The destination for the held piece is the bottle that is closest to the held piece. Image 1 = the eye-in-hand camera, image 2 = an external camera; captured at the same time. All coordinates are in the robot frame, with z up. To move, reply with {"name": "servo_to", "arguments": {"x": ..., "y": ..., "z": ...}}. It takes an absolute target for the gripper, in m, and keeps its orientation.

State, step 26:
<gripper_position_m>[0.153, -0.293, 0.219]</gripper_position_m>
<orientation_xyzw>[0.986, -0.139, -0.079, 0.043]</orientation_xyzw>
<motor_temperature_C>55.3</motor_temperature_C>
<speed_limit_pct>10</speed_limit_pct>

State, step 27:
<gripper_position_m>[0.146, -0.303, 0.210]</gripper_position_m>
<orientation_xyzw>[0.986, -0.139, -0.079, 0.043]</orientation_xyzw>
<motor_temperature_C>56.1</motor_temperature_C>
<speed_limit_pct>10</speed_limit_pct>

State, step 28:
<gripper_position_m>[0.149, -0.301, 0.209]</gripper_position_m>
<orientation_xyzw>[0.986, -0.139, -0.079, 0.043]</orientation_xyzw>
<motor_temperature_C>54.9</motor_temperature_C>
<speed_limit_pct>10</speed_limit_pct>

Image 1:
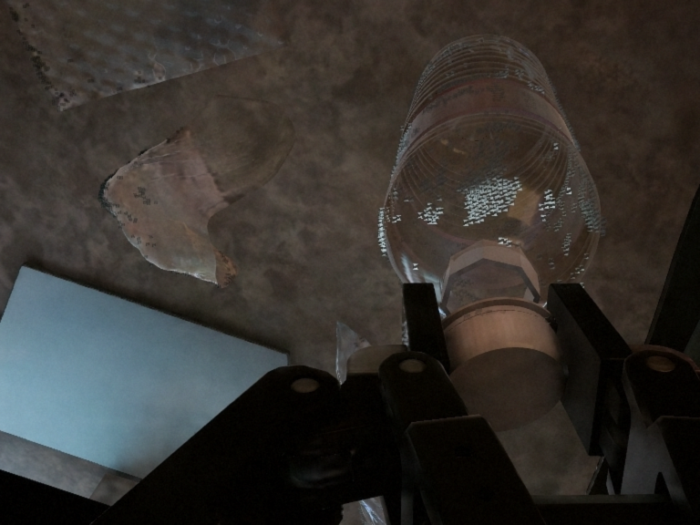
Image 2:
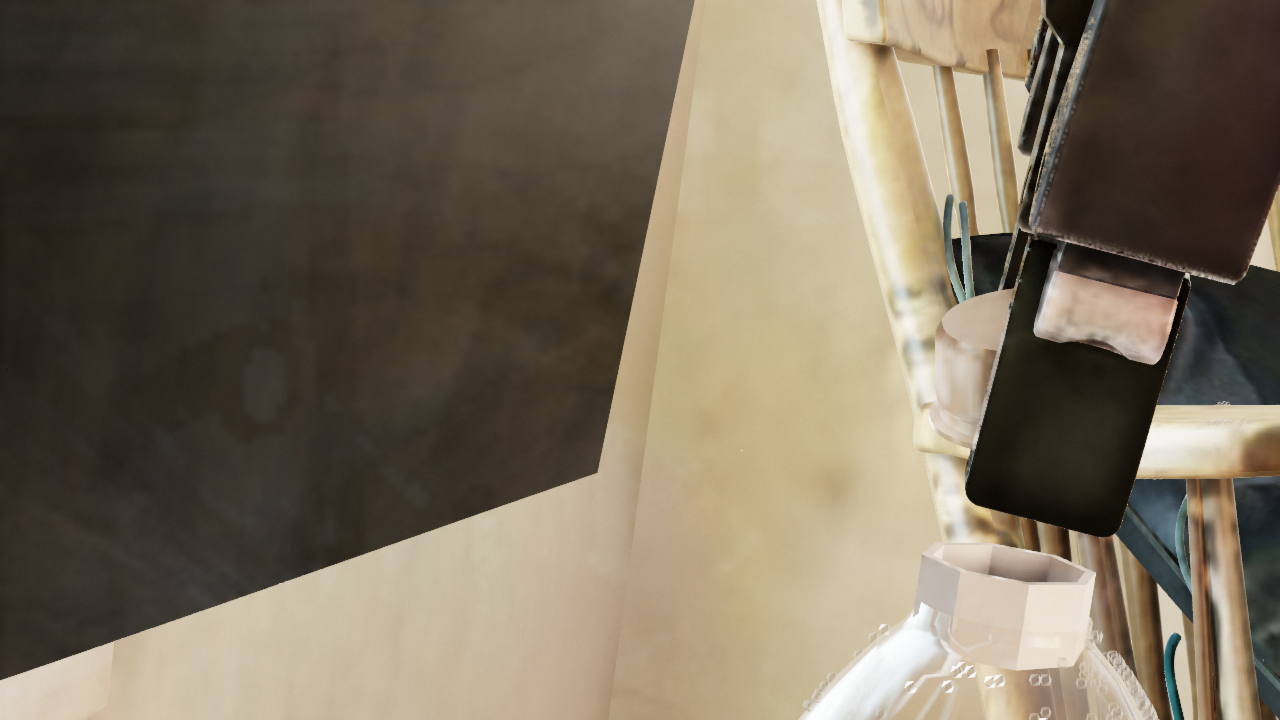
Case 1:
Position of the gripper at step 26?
[0.153, -0.293, 0.219]
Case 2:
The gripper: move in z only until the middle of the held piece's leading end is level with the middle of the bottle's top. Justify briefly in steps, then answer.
Now at [0.149, -0.301, 0.209]
Move by [0.000, 0.000, -0.021]
x: 0.149 + 0.000 = 0.149
y: -0.301 + 0.000 = -0.301
z: 0.209 - 0.021 = 0.188
Answer: {"name": "servo_to", "arguments": {"x": 0.149, "y": -0.301, "z": 0.188}}
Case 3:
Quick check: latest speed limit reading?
10%
